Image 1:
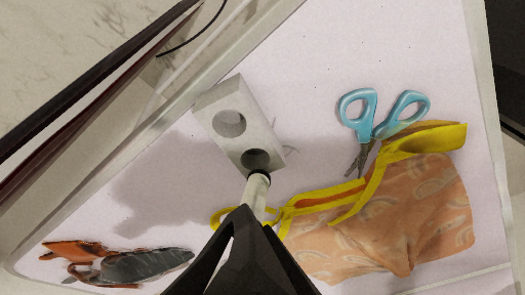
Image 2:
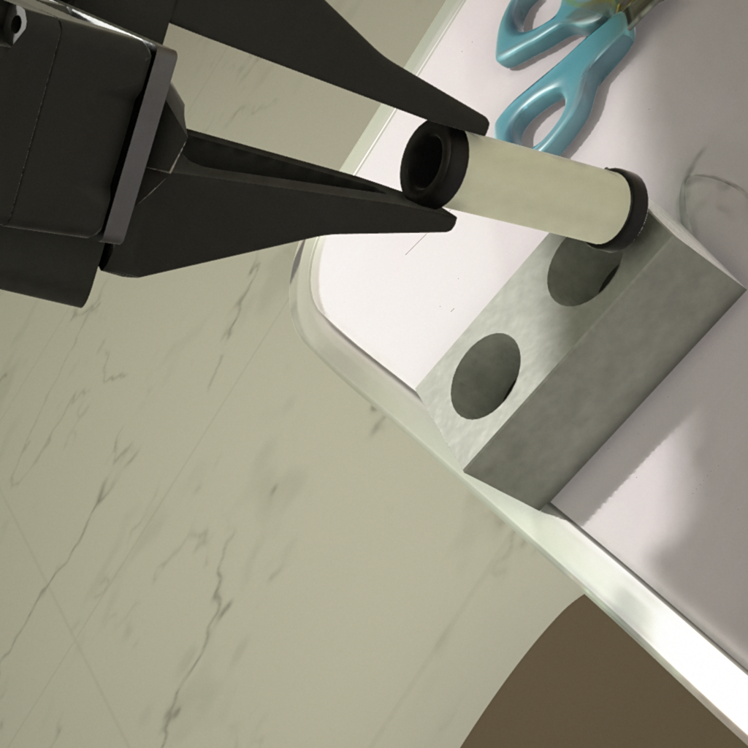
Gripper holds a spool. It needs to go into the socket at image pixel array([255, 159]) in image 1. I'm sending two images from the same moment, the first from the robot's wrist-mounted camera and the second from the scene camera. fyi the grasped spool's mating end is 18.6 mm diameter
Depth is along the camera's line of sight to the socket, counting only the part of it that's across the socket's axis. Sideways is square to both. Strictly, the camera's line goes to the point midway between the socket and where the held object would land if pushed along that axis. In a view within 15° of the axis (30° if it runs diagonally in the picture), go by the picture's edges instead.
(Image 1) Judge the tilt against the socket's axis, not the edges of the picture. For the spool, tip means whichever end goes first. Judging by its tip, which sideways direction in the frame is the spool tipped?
Right
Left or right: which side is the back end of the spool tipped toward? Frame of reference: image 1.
Left
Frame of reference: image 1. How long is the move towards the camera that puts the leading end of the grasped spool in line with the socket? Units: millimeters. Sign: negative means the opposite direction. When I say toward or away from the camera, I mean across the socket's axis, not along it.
+15.0
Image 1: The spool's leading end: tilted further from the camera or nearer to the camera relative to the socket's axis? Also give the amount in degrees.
11 degrees further
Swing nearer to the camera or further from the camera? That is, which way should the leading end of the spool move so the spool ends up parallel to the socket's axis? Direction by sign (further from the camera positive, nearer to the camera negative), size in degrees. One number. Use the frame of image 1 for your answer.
-11
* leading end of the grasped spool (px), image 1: (259,178)
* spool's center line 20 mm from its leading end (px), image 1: (255,195)
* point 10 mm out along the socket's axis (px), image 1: (255,169)
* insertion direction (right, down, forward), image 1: [-0.06, -0.63, 0.77]
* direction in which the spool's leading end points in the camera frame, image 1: [0.12, -0.48, 0.87]
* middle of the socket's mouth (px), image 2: (584,262)
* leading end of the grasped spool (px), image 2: (620,212)
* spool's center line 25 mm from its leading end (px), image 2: (535,187)
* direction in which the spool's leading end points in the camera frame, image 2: [0.83, 0.16, 0.54]
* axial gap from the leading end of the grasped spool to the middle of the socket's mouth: 5.4 mm
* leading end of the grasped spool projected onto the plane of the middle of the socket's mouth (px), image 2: (635,223)
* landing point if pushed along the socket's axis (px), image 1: (259,173)
